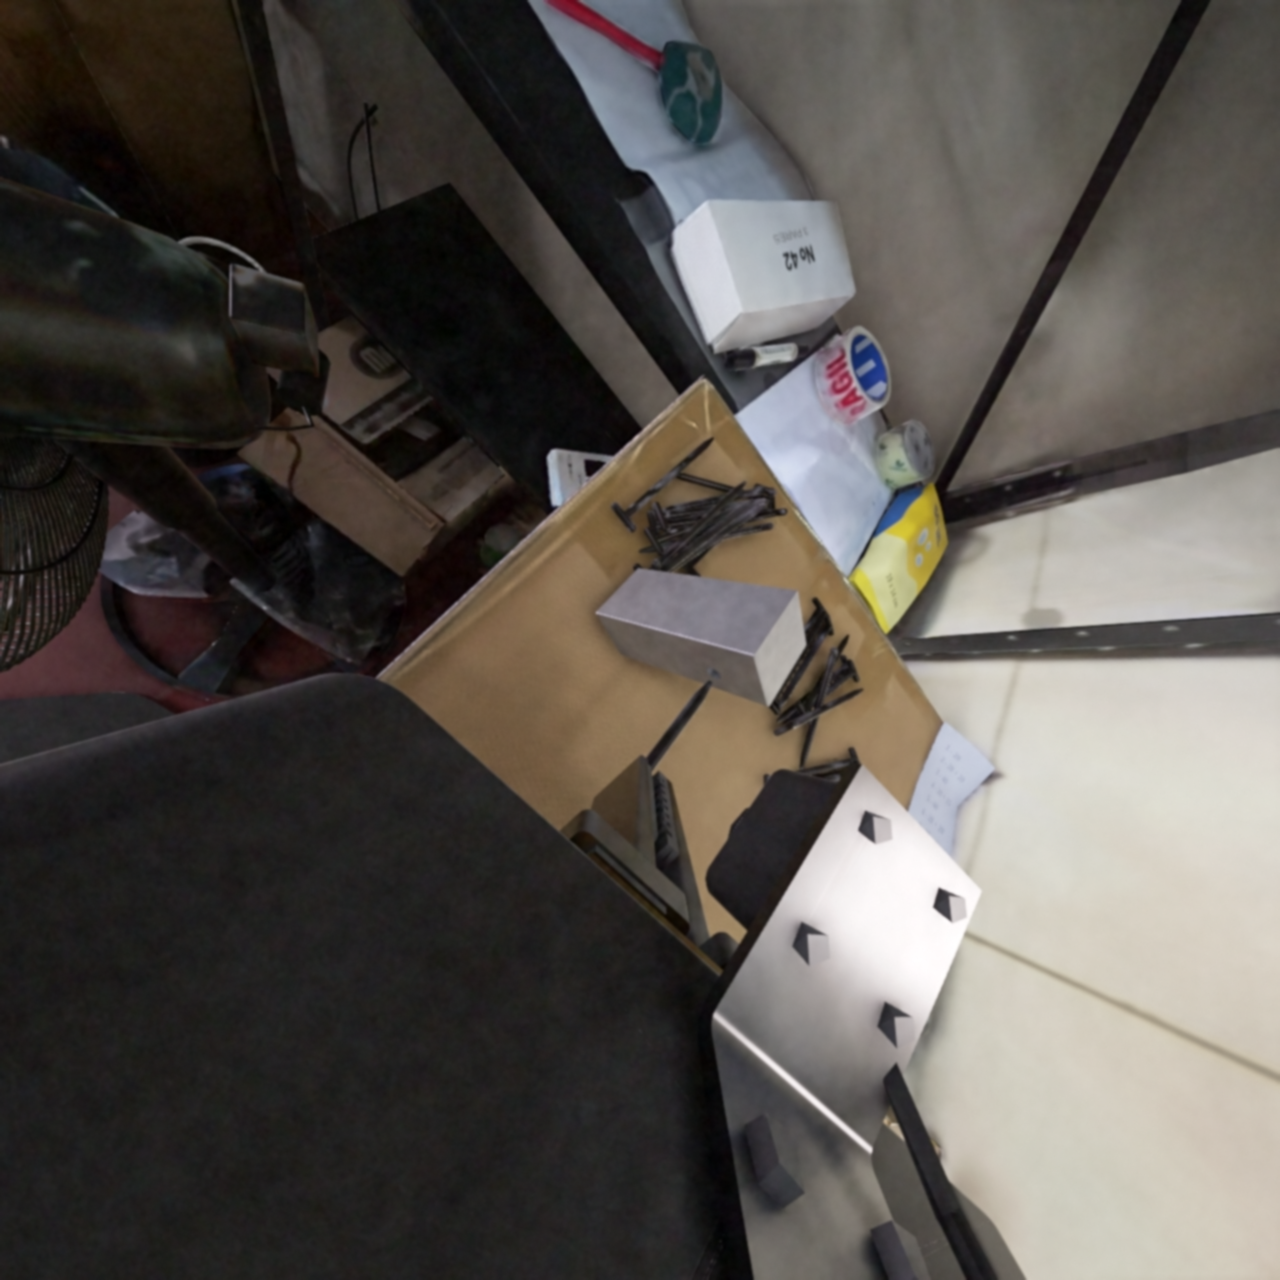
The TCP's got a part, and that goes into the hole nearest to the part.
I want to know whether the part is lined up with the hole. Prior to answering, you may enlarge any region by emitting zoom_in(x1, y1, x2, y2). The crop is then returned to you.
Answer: zoom_in(650, 640, 760, 750)
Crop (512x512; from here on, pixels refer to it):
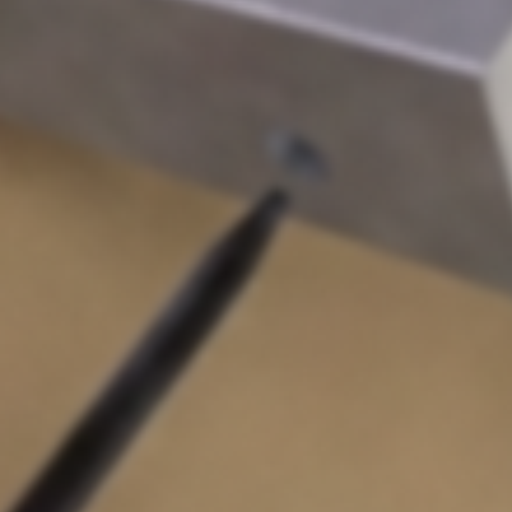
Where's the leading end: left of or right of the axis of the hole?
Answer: Right
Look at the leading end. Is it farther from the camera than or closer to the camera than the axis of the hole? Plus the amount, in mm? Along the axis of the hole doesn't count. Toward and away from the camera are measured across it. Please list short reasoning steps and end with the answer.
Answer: Leading end at [283, 191], hole at [297, 155]
Gap along the axis ≈ 5.9 mm
Pushed straight in, it lands at [317, 143]
Its miss has a component of 21.5 px closer to the camera
Scale that way ≈ 5.06 px/mm
Offset = 21.5 / 5.06 = 4.2 mm
Answer: 4.2 mm closer
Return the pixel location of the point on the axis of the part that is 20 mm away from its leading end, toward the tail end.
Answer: [158, 360]
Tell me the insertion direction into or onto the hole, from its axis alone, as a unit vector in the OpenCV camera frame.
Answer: [0.59, -0.69, 0.41]
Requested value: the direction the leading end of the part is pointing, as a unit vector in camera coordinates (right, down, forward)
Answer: [0.61, -0.67, 0.43]
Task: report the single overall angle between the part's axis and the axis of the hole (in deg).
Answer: 2
